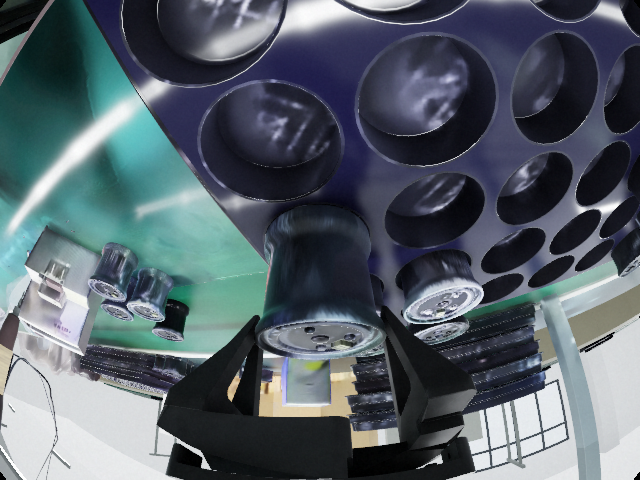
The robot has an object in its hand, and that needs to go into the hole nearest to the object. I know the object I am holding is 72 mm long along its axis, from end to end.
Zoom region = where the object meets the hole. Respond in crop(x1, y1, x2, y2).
crop(200, 160, 460, 420)
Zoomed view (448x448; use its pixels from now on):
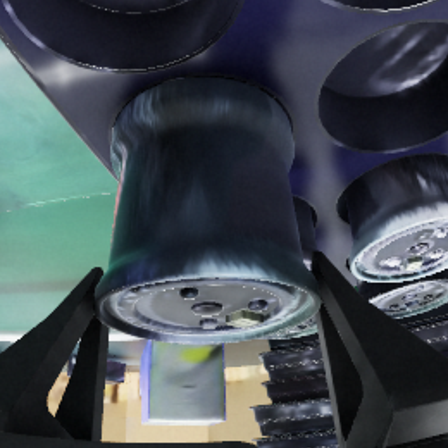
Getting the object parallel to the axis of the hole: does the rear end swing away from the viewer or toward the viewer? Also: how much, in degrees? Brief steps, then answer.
Leading end at (202, 140)
50 mm back along its center line: (205, 255)
If it were straight, that would be at (204, 255)
The difference has a component of 0.1 px away from the viewer
At about 1.24 px/mm, that's 0.1 / 1.24 = 0.1 mm
Its rear end leans asin(0.1 / 50) = 0° that way
Answer: 0°
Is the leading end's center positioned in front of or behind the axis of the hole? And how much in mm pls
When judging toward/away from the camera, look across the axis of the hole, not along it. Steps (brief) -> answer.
Leading end at (202, 140), hole at (202, 140)
Gap along the axis ≈ 2.4 mm
Pushed straight in, it lands at (202, 135)
Its miss has a component of 5.1 px toward the viewer
Scale that way ≈ 1.57 px/mm
Offset = 5.1 / 1.57 = 3.2 mm
Answer: In front, 3.2 mm
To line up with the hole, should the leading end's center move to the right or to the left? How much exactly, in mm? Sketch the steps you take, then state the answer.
Leading end at (202, 140), hole at (202, 140)
Gap along the axis ≈ 2.4 mm
Pushed straight in, it lands at (202, 135)
Its miss has a component of 0.7 px to the left
Scale that way ≈ 2.48 px/mm
Offset = 0.7 / 2.48 = 0.3 mm
Answer: Right, 0.3 mm
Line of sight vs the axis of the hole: 51°
